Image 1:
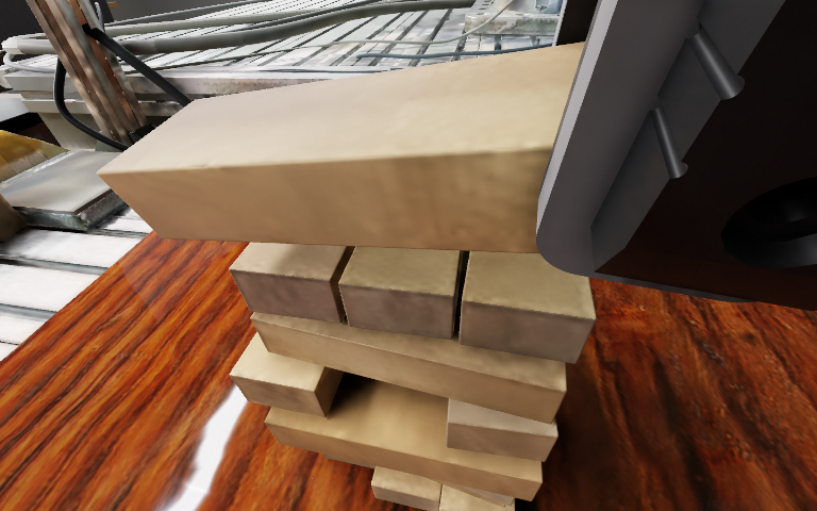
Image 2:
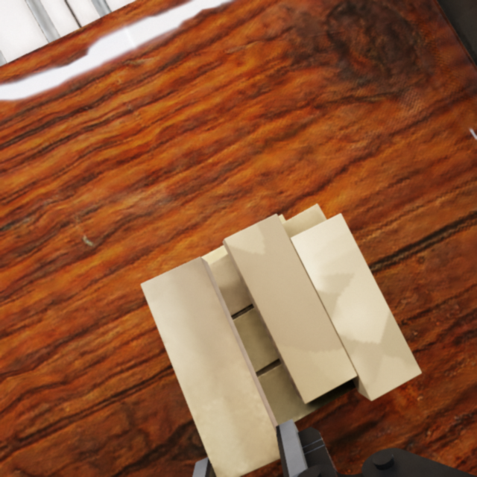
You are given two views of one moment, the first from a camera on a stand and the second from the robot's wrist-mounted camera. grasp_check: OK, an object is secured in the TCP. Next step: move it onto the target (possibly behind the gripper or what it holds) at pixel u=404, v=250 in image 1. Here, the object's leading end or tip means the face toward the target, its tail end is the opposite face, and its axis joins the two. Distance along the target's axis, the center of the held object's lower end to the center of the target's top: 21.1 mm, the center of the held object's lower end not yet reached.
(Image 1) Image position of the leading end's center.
(363, 194)

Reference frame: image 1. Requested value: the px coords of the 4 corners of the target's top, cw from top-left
(373, 213), (469, 226), (447, 301), (329, 279)

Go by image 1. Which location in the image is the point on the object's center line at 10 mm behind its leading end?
(341, 142)

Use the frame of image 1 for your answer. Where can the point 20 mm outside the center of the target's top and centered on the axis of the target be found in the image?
(398, 171)

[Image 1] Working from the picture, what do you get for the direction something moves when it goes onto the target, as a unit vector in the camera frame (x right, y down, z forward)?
[0.05, 0.76, 0.65]

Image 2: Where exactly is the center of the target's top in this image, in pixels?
(240, 347)

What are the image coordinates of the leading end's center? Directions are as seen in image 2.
(215, 361)

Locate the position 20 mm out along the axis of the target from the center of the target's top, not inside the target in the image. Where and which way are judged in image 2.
(244, 355)

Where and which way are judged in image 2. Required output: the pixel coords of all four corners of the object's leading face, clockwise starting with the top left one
(151, 286), (207, 261), (286, 444), (225, 471)

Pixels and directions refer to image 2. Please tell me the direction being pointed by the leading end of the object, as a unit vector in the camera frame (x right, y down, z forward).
[0.10, 0.18, 0.98]

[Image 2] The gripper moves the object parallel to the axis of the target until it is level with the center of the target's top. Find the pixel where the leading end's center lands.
(214, 352)

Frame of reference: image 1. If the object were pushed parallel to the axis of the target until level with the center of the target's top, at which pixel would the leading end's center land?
(376, 282)

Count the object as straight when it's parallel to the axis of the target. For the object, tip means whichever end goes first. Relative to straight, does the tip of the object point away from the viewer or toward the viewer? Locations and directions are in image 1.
away

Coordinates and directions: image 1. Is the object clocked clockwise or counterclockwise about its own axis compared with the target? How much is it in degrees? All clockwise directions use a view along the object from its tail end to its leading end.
0°

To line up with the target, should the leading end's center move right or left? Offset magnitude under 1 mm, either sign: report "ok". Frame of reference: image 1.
right

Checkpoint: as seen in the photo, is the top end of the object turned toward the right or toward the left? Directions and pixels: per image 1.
left

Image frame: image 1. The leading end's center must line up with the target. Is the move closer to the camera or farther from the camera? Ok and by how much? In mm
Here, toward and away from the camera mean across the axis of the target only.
farther, 9.2 mm

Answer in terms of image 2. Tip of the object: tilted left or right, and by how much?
Right by 11°

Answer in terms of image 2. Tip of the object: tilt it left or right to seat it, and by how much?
Left by 11°
